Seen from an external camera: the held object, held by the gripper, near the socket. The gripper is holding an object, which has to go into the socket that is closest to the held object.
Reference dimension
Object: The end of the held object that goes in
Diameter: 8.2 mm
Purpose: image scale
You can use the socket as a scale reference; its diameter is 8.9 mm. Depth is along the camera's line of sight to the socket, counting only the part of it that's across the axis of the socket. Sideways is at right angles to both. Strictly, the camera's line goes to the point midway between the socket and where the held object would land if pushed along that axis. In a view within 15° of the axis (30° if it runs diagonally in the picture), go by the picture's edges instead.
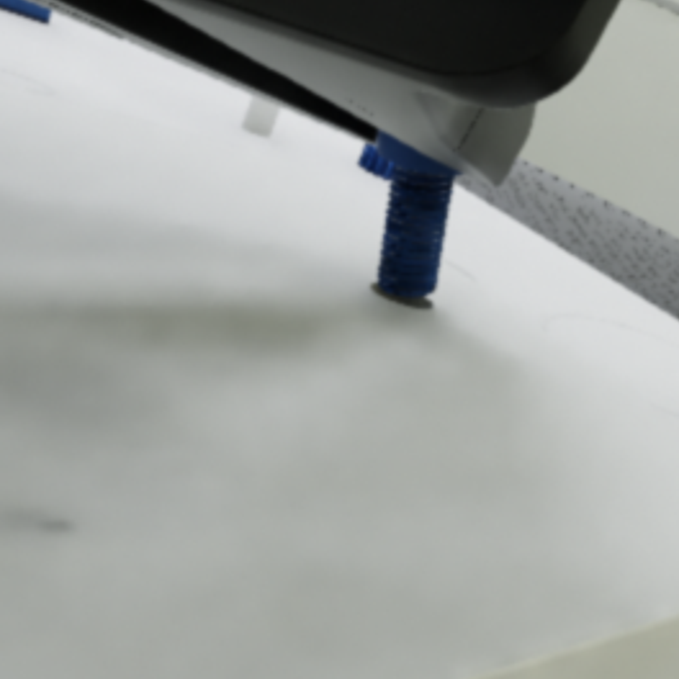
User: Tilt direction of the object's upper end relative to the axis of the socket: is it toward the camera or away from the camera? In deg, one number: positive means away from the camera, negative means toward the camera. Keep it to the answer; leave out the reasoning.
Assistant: -12

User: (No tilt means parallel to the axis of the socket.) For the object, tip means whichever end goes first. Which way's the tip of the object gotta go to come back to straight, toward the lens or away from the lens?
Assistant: Toward

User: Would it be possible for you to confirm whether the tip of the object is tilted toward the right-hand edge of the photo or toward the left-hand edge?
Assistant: It is tilted toward the right-hand edge.

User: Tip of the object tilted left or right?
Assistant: Right

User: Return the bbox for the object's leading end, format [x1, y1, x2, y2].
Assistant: [376, 272, 436, 297]

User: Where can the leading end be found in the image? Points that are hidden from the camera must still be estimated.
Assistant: (406, 284)

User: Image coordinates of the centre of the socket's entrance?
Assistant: (403, 295)

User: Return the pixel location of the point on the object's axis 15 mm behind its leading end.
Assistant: (420, 191)

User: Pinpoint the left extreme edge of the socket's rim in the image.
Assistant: (371, 284)

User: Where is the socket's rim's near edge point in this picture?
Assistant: (399, 303)

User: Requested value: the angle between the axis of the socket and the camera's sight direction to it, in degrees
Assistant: 74°

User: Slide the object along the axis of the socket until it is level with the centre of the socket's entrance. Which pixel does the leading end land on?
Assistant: (402, 294)

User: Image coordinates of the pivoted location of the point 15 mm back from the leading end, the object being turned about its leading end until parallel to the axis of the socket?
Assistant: (443, 192)

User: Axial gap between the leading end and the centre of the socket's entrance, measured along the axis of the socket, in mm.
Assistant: 2 mm
